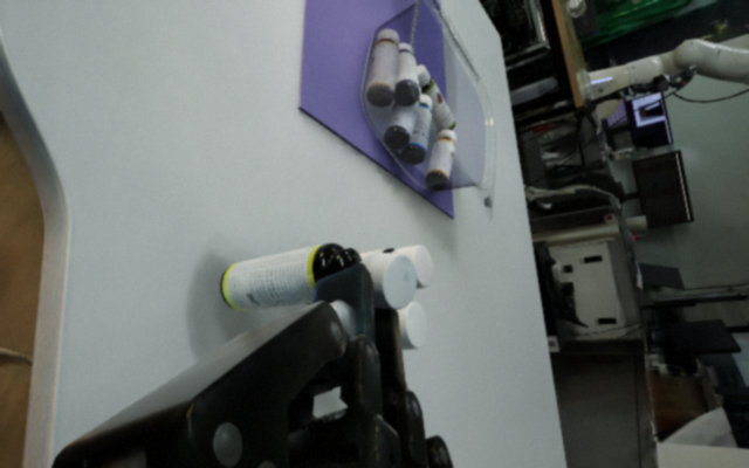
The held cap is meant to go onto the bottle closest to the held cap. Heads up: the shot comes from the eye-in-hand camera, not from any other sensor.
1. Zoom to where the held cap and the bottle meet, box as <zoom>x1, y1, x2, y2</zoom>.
<zoom>310, 220, 430, 340</zoom>
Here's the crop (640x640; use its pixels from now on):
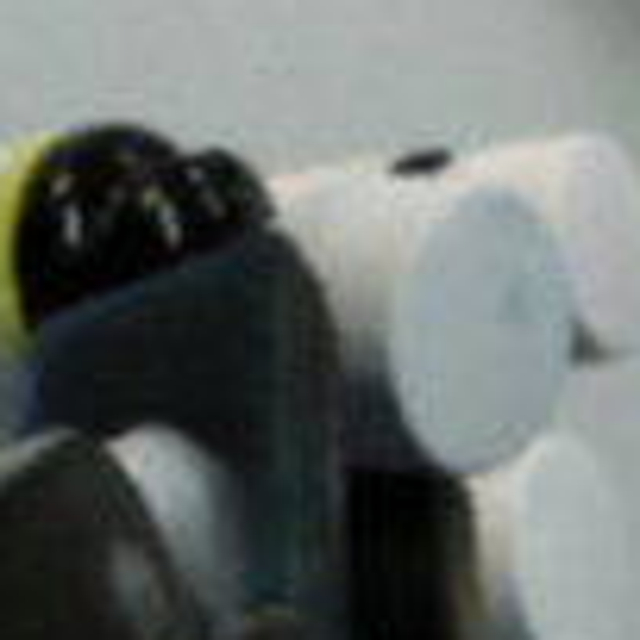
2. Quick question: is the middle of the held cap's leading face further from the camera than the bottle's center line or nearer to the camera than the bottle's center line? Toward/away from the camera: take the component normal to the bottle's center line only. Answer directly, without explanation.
further
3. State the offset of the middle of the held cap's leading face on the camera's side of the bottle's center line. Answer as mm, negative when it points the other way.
-2
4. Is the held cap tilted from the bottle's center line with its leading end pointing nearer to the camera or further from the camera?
further
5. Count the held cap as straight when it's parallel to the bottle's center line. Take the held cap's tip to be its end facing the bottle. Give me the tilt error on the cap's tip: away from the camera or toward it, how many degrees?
Away from the camera, 10°
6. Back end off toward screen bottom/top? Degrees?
Toward screen bottom, 10°
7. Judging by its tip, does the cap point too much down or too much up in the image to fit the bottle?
up
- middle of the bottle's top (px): x=228, y=253
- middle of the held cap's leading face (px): x=342, y=317
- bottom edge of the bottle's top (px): x=245, y=358
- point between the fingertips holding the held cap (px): x=254, y=410
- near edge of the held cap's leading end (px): x=240, y=331
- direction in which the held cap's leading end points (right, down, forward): [-0.75, 0.01, 0.67]
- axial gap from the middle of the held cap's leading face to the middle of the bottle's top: 8 mm
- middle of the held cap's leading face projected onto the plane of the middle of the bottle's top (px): x=253, y=330
